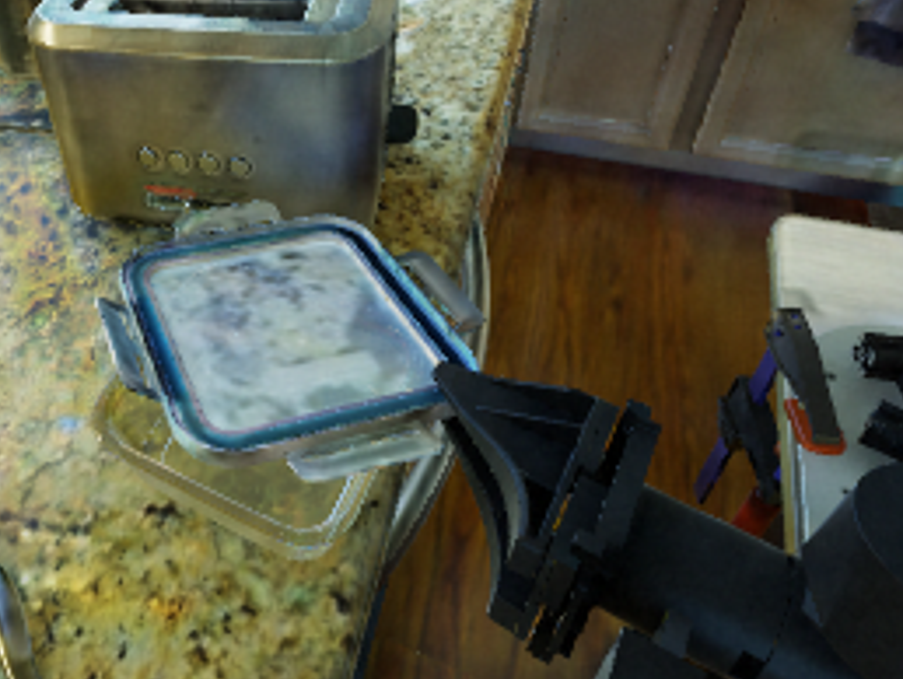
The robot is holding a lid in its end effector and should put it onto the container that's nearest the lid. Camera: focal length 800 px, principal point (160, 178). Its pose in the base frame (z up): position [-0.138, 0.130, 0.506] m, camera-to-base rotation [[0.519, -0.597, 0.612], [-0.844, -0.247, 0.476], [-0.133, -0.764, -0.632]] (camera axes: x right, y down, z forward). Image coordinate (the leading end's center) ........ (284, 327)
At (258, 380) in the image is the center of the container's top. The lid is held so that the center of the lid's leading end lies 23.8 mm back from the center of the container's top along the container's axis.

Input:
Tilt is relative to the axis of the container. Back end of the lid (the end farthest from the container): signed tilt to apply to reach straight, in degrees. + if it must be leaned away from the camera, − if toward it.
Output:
-8°
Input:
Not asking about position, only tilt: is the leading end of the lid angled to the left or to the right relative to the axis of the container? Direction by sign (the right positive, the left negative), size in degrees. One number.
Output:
-7
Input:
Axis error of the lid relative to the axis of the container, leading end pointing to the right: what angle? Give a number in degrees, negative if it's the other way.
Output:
-7
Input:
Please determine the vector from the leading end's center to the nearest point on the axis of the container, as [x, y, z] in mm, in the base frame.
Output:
[-25.3, 6.3, 0.0]
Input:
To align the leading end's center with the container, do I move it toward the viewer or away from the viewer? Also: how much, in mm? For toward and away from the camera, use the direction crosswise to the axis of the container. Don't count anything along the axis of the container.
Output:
Can't tell exactly from this view: somewhere between 23.0 mm toward and 12.0 mm toward. I'd look again from closer, or from another side.
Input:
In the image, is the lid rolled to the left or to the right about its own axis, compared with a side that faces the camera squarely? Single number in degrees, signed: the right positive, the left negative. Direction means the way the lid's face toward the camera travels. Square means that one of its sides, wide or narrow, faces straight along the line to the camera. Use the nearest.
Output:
+27
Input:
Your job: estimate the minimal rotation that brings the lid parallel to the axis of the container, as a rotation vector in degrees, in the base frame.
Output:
[-2, -10, 0]
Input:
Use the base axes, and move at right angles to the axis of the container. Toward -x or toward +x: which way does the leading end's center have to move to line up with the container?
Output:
-x
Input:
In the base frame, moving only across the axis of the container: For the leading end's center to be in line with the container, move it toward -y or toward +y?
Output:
+y
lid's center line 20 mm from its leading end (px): (287, 302)
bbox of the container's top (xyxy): [71, 252, 437, 564]
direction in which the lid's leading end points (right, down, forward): [0.01, 0.84, 0.54]
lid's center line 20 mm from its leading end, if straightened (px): (283, 305)
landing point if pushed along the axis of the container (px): (285, 352)
